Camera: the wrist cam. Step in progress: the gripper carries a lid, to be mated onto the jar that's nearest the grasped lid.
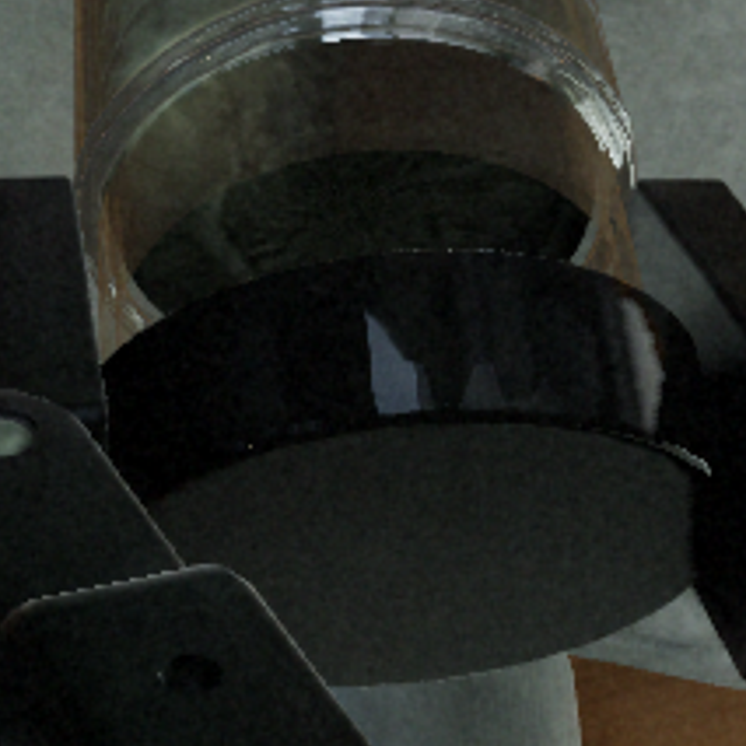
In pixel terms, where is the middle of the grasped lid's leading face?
[381, 414]

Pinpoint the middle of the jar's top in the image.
[368, 334]

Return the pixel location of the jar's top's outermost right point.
[645, 300]

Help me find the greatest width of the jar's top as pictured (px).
549 px

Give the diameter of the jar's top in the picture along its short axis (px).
357 px

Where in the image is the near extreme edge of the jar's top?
[342, 139]

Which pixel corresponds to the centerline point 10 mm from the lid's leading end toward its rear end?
[398, 540]

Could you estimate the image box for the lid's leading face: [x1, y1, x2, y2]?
[71, 246, 699, 547]

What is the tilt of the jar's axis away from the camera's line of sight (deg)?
49°

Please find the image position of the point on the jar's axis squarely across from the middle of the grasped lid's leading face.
[378, 408]

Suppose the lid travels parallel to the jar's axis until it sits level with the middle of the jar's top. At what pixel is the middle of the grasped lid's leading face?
[371, 340]

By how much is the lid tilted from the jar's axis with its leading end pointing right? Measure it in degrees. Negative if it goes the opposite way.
0

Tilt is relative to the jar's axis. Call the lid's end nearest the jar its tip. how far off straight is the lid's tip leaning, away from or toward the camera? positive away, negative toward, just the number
-11°

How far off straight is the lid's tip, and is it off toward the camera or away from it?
11°, toward the camera

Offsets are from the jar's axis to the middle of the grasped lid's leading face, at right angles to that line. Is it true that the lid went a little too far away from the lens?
Yes
